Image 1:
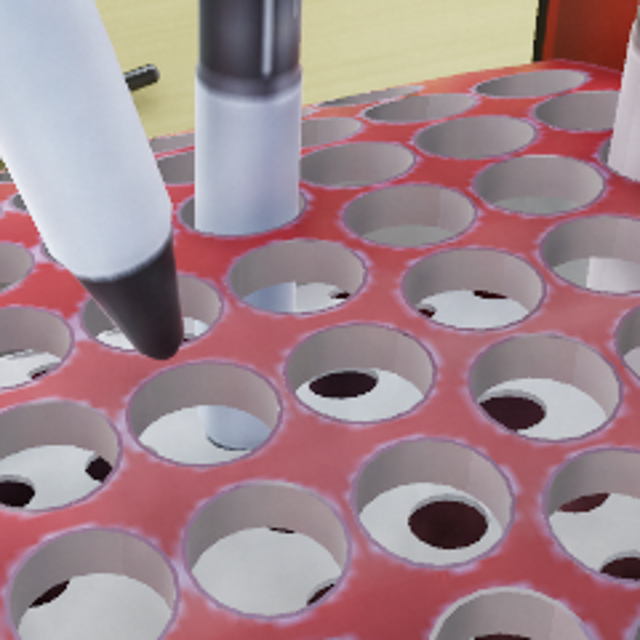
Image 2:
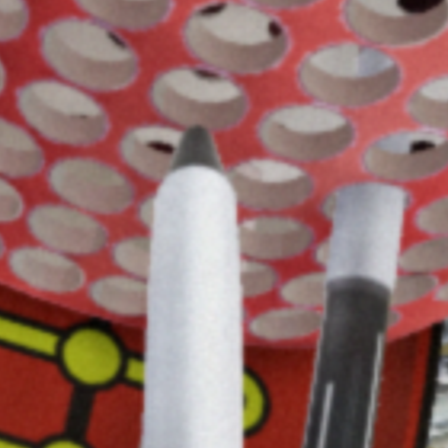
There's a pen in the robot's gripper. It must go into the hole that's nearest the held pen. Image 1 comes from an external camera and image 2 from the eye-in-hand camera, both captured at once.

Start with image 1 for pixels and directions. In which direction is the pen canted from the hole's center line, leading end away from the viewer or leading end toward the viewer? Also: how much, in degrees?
0°

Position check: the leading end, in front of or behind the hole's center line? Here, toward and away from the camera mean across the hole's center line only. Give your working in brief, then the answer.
Image 1: leading end at [165, 351], hole at [206, 412]
Image 2: leading end at [196, 131], hole at [198, 99]
Let g be the gap along the axis, d the offset away from image 1's camera, and s the offset to the right in image 1
s ≈ -3.1 mm
In image 1 it looks 5.3 mm out along the axis: 0.75 g + 0.66 d + 0.01 s = 5.3
In image 2 it looks 0.6 mm across the axis (right is positive): 0.89 d - 0.47 s = 0.6
Solving: g = 8.0 mm, d = -1.0 mm
So: In front

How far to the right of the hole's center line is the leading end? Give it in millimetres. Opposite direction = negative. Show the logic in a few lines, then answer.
Leading end at [165, 351], hole at [206, 412]
Gap along the axis ≈ 7.9 mm
Pushed straight in, it lands at [170, 421]
Its miss has a component of 35.9 px to the left
Scale that way ≈ 11.62 px/mm
Offset = 35.9 / 11.62 = 3.1 mm
So: -3.1

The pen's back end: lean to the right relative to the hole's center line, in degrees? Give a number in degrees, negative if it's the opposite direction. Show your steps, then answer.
Leading end at [165, 351]
30 mm back along its center line: [30, 44]
If it were straight, that would be at [142, 24]
The difference has a component of 113.8 px to the left
At about 14.13 px/mm, that's 113.8 / 14.13 = 8.1 mm
Its back end leans asin(8.1 / 30) = 16° that way, so its leading end points to the right
So: -16
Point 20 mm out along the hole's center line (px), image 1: [196, 222]
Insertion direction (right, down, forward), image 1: [-0.01, 0.75, 0.66]
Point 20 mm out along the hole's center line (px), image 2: [173, 218]
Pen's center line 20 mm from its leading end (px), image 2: [195, 237]
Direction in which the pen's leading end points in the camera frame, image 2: [0.04, -0.74, 0.67]
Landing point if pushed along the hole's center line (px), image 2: [205, 86]

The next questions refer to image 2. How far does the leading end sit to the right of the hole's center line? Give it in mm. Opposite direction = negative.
0.6

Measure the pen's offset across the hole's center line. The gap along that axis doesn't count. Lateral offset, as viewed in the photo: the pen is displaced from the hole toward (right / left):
Right
